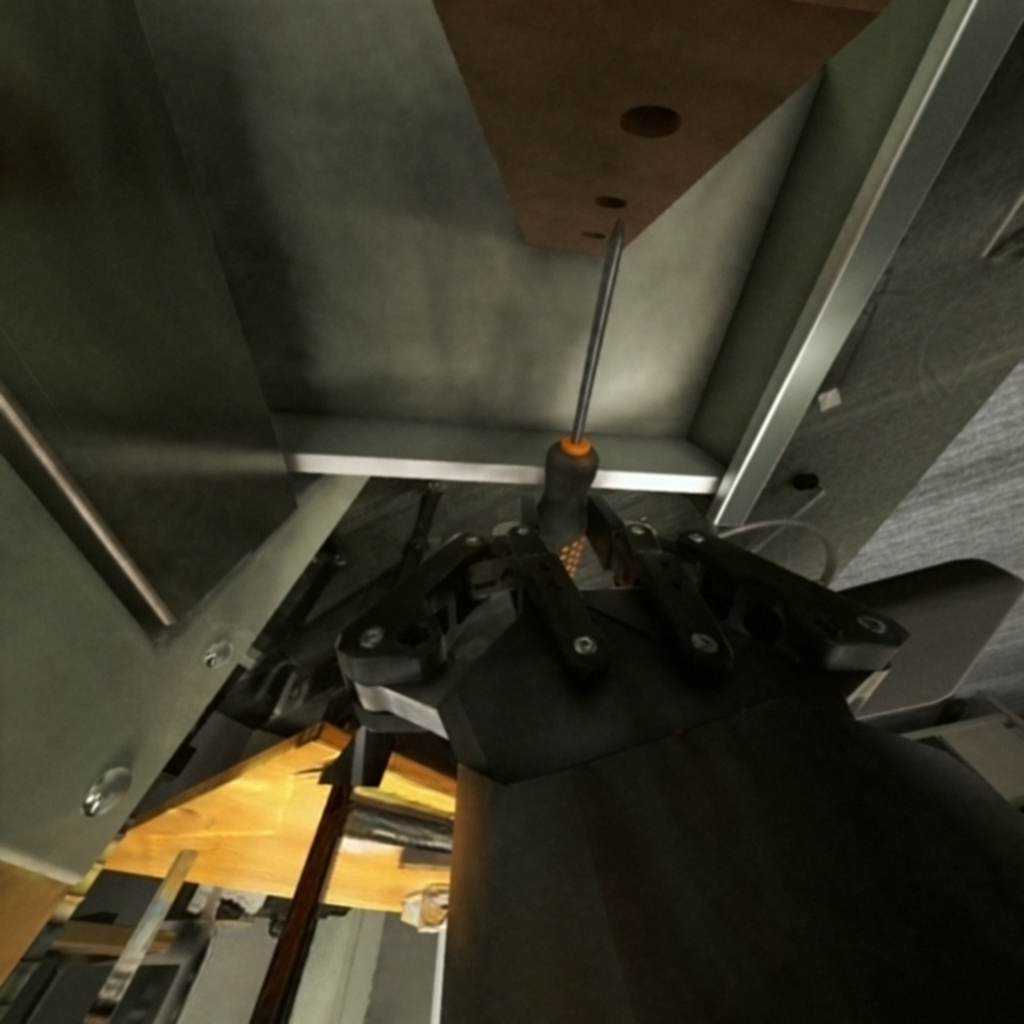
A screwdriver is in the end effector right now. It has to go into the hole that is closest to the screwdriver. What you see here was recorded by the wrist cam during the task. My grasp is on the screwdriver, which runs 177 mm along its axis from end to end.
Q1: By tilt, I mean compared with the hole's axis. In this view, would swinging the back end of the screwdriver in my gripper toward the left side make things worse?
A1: No
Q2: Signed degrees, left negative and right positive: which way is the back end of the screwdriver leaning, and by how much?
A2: +3°
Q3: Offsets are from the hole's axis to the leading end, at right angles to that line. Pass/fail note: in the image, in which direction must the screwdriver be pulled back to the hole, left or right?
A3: Left
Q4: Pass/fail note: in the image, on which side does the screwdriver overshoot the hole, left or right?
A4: Right
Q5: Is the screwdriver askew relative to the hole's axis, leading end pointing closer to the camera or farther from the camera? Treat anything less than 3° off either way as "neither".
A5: Closer
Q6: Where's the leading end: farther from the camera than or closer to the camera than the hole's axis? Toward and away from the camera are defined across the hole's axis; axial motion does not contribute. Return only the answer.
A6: Farther
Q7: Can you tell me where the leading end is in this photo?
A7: (620, 218)
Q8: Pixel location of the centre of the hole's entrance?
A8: (609, 202)
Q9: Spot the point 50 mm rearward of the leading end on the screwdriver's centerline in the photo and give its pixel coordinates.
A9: (584, 396)
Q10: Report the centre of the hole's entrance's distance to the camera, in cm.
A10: 12.2 cm
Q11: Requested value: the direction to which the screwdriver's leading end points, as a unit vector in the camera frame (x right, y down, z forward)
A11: [0.05, -0.73, -0.68]
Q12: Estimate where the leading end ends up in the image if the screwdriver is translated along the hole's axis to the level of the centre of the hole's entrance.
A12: (623, 207)
